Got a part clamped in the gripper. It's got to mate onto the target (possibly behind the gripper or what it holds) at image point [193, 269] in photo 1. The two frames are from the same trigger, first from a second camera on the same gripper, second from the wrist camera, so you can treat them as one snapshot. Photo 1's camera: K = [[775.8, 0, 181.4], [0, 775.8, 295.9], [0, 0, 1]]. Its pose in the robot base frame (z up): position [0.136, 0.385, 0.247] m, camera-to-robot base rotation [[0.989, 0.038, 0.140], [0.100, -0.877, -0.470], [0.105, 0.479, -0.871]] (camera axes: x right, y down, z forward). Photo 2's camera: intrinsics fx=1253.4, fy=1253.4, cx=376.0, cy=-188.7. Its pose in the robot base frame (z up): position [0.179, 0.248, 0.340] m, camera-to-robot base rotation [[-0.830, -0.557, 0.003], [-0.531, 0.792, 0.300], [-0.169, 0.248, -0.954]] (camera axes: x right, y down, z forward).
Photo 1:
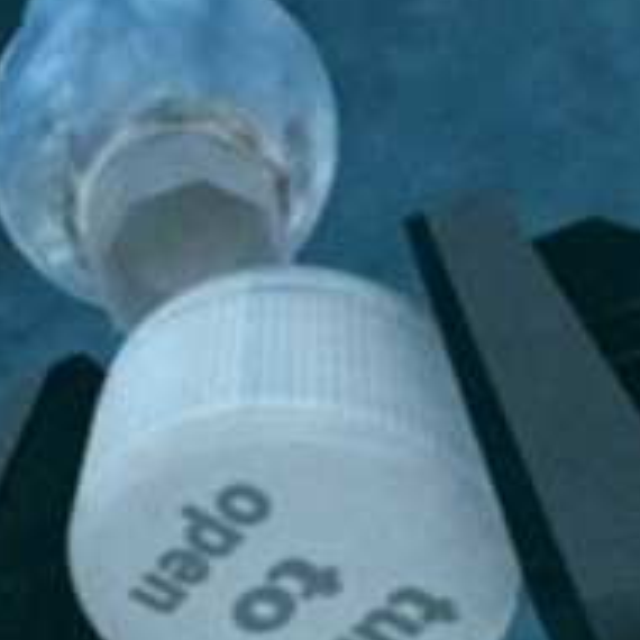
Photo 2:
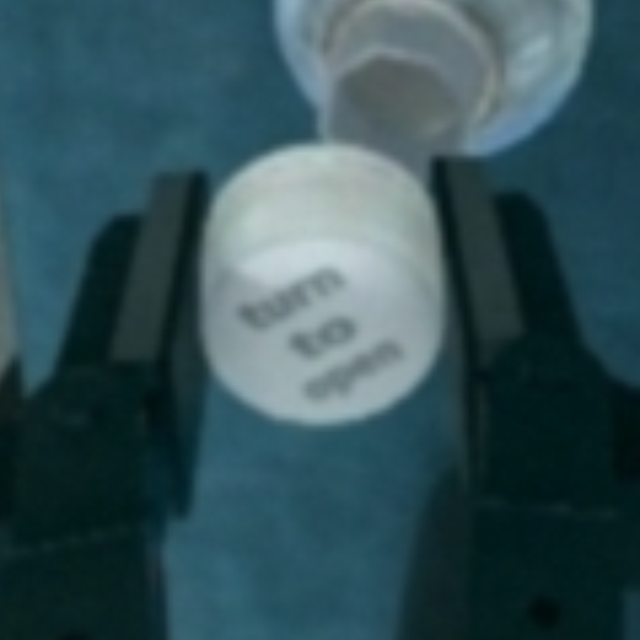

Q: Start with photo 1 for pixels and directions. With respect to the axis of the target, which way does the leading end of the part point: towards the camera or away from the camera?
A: away
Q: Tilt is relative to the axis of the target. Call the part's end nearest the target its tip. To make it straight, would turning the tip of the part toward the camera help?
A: Yes
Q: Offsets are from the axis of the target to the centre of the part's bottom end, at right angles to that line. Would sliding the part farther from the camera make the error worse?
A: No
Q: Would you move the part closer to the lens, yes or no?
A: No
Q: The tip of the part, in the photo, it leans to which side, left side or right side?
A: right
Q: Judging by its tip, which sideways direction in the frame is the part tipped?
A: Right
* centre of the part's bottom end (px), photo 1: (287, 431)
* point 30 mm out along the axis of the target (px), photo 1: (233, 422)
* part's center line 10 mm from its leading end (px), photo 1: (285, 519)
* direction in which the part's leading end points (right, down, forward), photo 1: [0.13, -0.48, 0.87]
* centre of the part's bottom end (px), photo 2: (322, 240)
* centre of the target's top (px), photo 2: (395, 118)
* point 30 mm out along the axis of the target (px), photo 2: (360, 226)
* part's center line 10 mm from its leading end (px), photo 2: (322, 295)
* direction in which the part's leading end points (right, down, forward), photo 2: [-0.04, -0.35, 0.93]
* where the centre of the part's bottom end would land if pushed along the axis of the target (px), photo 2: (368, 116)
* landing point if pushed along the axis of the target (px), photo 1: (224, 254)
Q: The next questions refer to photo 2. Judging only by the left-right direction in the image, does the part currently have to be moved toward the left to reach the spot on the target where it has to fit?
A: No
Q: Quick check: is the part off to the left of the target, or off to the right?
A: It's off to the left.
